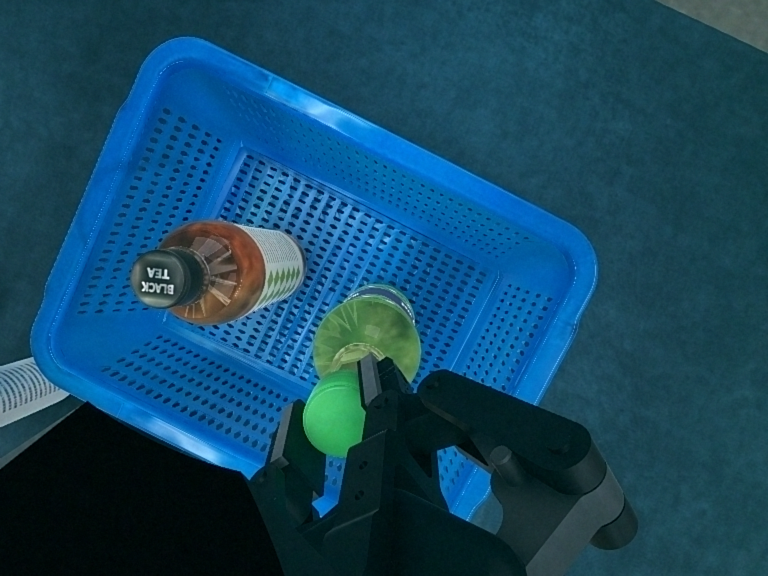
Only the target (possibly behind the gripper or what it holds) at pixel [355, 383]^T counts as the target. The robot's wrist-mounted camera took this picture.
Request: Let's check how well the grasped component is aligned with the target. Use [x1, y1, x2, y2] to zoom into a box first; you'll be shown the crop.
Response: [290, 340, 420, 470]
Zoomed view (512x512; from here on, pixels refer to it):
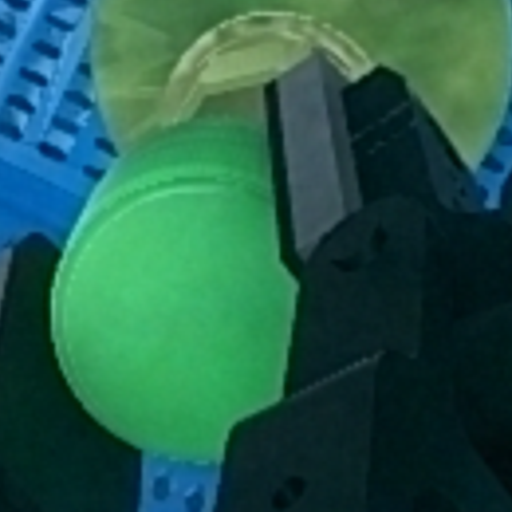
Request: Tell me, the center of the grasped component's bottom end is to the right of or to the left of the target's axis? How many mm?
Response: 0.7 mm left
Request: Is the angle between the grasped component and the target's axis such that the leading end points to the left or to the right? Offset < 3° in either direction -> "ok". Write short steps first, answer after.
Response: Leading end at (222, 256)
10 mm back along its center line: (209, 290)
If it were straight, that would be at (210, 292)
The difference has a component of 0.8 px to the left
At about 9.91 px/mm, that's 0.8 / 9.91 = 0.1 mm
Its tail end leans asin(0.1 / 10) = 1° that way, so its leading end points to the right
So: ok
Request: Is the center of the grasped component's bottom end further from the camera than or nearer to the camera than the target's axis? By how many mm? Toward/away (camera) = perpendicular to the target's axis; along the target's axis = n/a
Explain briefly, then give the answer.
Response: Leading end at (222, 256), target at (259, 170)
Gap along the axis ≈ 22.2 mm
Pushed straight on, it lands at (246, 189)
Its miss has a component of 21.8 px further from the camera
Scale that way ≈ 8.12 px/mm
Offset = 21.8 / 8.12 = 2.7 mm
So: 2.7 mm further
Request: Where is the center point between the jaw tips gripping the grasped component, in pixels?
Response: (204, 251)
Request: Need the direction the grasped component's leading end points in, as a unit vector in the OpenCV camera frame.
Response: [0.04, -0.07, 1.00]
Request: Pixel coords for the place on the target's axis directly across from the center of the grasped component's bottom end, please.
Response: (236, 235)
